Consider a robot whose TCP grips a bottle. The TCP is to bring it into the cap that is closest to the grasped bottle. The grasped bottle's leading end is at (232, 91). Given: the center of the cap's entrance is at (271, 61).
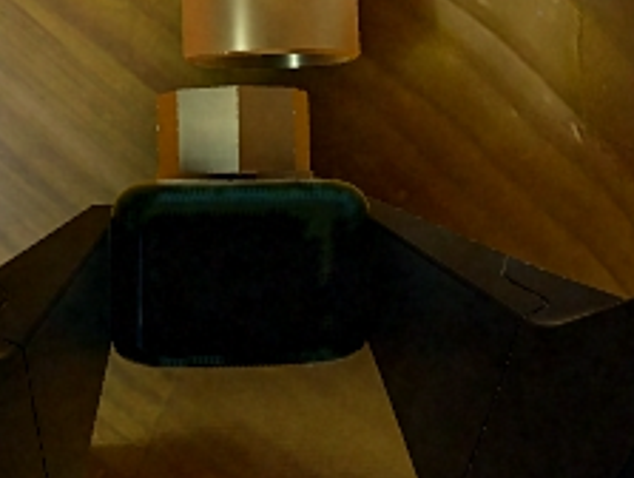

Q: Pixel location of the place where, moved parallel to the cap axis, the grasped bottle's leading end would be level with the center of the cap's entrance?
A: (232, 61)
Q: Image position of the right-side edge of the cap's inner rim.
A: (349, 59)
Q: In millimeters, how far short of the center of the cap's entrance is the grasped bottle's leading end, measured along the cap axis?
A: 5.2 mm
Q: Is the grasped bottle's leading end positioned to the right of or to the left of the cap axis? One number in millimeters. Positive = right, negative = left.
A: -6.8
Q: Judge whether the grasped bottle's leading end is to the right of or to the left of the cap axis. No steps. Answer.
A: left
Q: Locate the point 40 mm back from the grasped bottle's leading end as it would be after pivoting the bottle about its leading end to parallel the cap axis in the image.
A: (235, 322)
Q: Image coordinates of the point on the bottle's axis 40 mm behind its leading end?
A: (233, 327)
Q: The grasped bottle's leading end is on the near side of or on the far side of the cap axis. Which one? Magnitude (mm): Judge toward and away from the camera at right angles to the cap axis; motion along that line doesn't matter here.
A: Can't tell exactly from this view: somewhere between 14.0 mm to the near side and 8.0 mm to the far side. A closer look or another angle would help.
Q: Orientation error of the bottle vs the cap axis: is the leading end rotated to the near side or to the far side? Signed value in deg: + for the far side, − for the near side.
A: +5
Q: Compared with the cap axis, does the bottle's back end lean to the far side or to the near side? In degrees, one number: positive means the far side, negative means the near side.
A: -5
